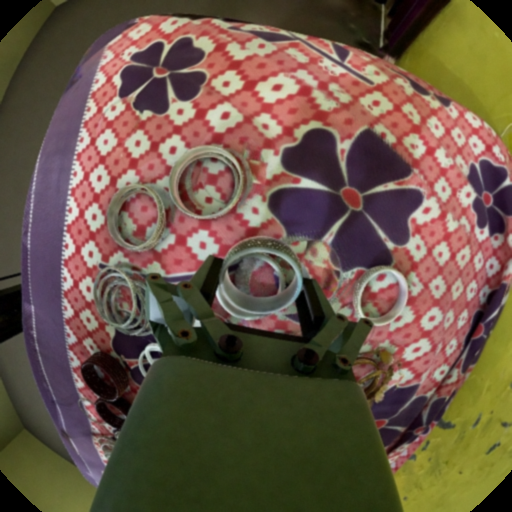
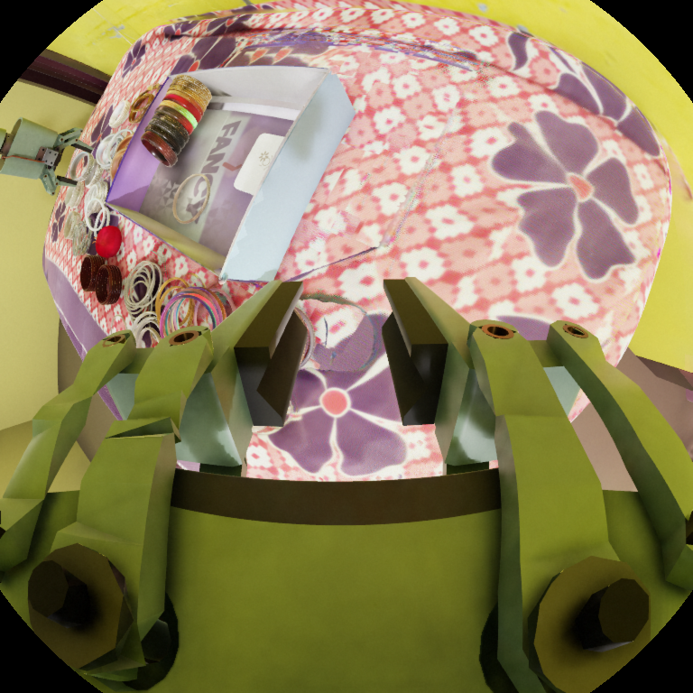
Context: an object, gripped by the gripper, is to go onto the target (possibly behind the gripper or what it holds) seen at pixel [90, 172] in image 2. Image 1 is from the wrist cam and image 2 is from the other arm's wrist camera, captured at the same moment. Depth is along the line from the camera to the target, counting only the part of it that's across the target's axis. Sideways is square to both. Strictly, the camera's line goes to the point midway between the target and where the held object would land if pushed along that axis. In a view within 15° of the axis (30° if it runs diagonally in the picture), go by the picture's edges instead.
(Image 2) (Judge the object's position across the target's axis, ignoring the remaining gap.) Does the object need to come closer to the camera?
Yes.
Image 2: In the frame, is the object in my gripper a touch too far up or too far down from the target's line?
up
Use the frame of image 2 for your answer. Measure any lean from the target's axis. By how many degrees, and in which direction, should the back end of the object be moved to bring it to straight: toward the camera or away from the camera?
23°, away from the camera
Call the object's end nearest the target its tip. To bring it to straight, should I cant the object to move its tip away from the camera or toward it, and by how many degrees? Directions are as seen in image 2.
Tip toward the camera, 23°
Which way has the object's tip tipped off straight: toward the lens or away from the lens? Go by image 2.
Away from the lens, by 23°.
